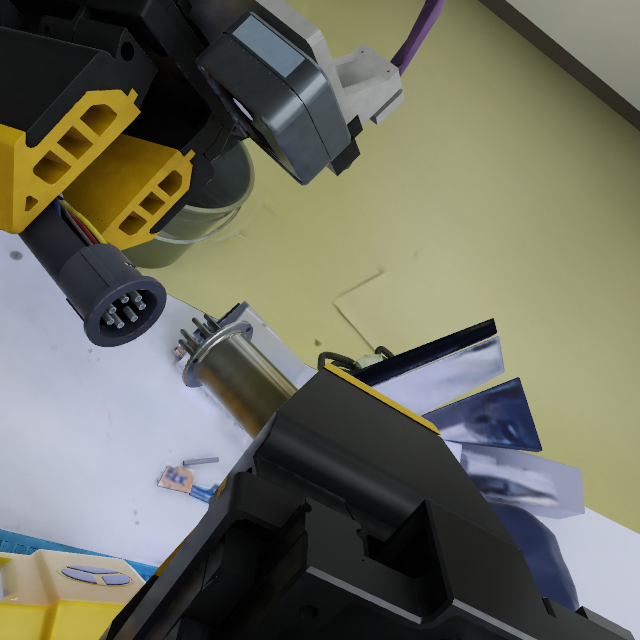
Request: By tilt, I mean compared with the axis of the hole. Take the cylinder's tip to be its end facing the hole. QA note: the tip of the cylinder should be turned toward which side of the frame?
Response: Right

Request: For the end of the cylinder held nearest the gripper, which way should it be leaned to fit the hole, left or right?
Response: left

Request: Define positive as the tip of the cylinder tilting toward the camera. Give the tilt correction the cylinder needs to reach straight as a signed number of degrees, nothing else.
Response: -3

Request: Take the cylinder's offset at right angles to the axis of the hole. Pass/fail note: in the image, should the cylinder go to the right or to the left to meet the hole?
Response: To the left

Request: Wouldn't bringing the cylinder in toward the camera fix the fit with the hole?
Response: Yes

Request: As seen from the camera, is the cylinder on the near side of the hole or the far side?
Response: far
